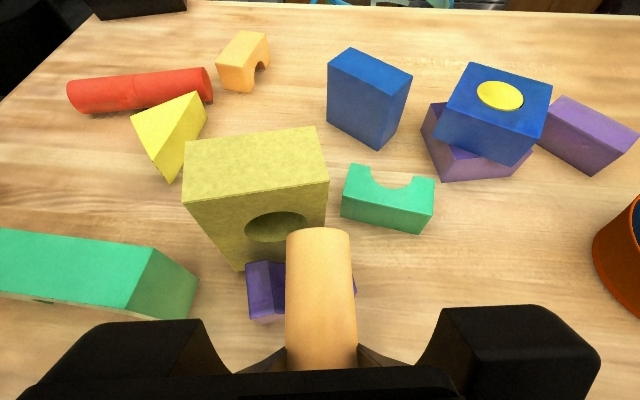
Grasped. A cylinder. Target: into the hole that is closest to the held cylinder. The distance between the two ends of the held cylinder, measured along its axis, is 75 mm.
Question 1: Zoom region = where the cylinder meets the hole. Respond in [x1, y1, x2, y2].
[220, 100, 520, 400]
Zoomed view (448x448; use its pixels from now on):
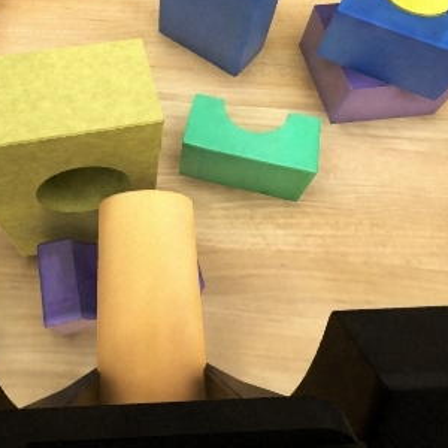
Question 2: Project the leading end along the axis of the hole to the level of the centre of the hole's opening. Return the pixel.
(138, 174)
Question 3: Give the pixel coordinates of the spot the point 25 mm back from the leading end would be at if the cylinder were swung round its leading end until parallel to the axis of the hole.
(158, 263)
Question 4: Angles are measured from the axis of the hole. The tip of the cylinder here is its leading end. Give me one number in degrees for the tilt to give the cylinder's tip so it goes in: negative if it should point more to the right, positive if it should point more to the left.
+10.3°
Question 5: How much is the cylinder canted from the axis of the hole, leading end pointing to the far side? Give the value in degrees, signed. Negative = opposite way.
-7.3
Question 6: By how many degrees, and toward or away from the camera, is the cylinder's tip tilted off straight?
7.3 degrees, toward the camera.
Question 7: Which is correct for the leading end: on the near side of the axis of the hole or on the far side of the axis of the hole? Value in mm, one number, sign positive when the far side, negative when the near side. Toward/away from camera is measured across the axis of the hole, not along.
-6.5
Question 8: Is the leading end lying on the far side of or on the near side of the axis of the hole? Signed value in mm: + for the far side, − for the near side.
-6.5
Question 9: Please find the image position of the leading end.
(145, 204)
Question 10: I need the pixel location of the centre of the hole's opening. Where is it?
(84, 191)
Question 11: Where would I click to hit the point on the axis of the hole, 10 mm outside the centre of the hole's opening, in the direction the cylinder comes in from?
(87, 212)
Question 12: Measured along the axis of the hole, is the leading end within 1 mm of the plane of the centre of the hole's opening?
no
